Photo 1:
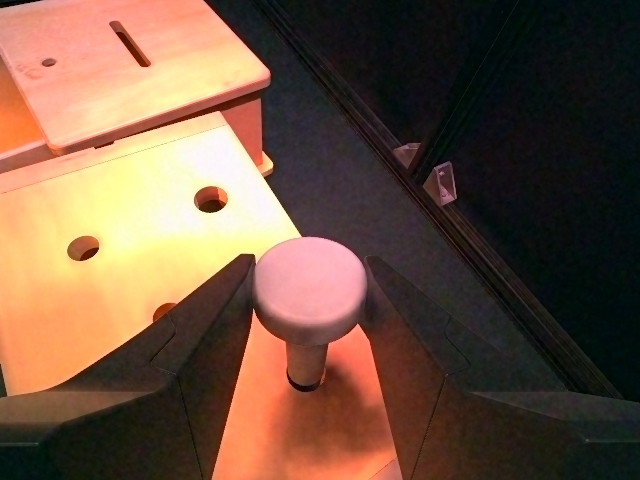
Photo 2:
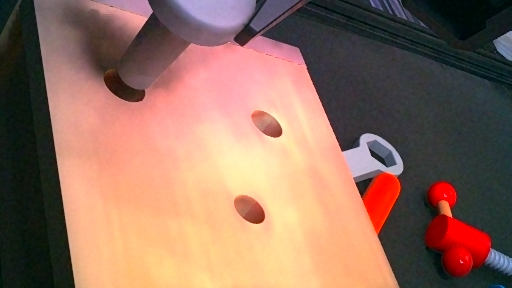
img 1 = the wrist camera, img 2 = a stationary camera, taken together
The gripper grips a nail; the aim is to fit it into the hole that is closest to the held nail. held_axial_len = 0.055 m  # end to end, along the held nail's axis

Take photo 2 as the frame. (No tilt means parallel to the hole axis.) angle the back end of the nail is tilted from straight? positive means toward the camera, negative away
+17°
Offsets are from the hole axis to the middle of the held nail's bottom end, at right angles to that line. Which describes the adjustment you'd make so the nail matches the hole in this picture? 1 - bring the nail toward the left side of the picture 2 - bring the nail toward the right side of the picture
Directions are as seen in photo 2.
1
